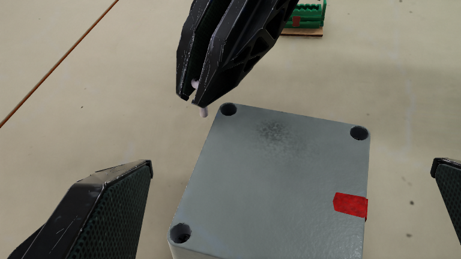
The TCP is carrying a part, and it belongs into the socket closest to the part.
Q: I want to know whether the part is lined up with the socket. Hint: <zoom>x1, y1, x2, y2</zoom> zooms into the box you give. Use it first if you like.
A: <zoom>160, 50, 280, 170</zoom>
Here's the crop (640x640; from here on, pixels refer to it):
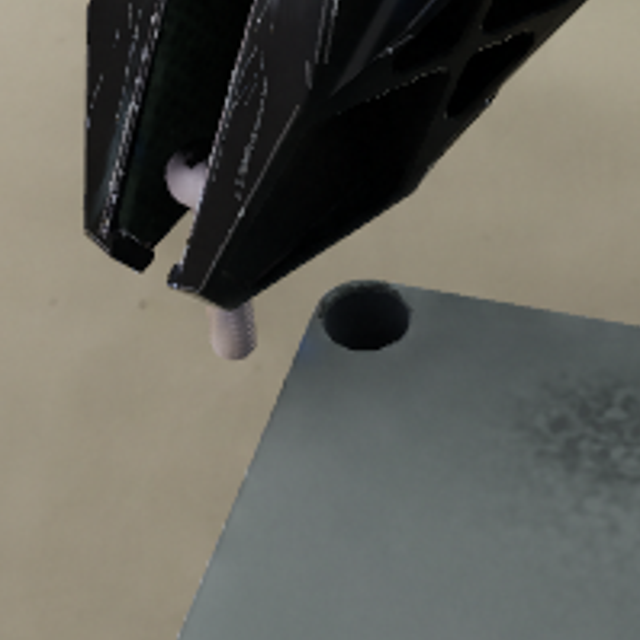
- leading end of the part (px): [235, 348]
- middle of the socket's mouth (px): [366, 316]
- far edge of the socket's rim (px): [362, 285]
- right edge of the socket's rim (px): [410, 312]
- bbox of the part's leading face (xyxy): [212, 331, 258, 365]
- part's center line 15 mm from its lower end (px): [218, 231]
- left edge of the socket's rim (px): [322, 321]
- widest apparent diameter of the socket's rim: 88 px
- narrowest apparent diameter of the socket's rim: 64 px
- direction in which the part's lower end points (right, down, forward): [0.04, 0.65, 0.76]
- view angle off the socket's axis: 43°
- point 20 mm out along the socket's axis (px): [355, 159]
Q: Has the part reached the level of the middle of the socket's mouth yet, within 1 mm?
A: yes
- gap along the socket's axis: 0.5 mm
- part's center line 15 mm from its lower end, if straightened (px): [218, 233]
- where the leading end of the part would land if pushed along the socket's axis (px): [235, 351]
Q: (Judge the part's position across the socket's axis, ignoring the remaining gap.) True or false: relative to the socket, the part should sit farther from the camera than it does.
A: True
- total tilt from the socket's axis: 1°
